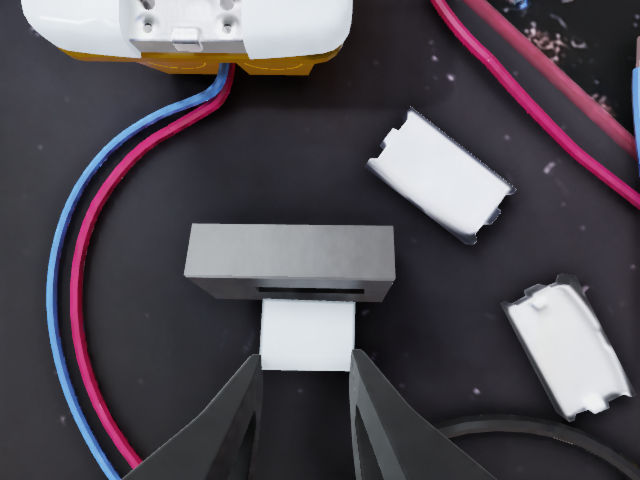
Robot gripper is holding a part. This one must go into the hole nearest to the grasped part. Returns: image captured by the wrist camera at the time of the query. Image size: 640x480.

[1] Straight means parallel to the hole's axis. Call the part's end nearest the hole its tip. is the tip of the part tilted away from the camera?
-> no
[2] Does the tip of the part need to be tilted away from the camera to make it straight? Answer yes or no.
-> yes
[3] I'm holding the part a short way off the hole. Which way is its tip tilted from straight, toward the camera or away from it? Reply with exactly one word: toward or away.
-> toward
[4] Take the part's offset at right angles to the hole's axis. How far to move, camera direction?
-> 6.0 mm toward the camera.
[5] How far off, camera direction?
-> 6.0 mm too far from the camera.
